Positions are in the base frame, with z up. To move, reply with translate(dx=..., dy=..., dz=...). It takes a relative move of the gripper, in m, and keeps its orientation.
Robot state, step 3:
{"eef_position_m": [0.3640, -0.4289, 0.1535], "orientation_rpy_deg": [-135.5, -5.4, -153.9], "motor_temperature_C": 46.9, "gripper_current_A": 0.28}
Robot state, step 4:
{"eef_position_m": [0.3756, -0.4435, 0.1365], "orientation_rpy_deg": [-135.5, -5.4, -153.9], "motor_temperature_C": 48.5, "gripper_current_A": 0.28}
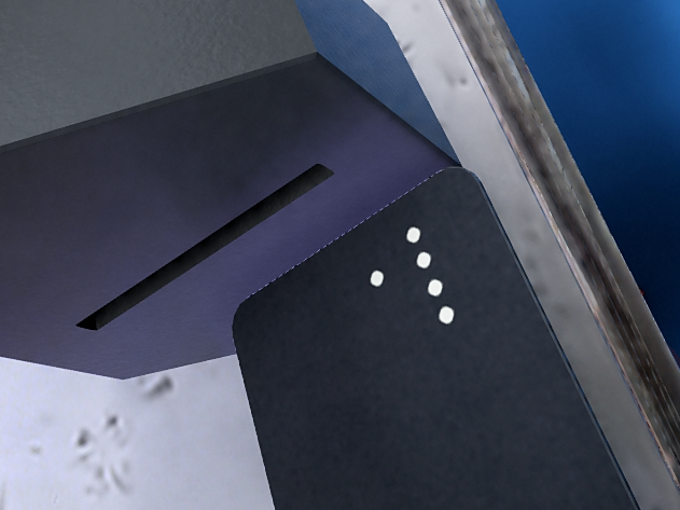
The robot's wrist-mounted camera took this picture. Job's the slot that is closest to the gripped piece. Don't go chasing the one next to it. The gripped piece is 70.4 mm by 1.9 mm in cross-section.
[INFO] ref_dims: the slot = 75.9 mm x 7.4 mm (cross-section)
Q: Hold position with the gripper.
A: translate(dx=0.0000, dy=0.0000, dz=0.0000)
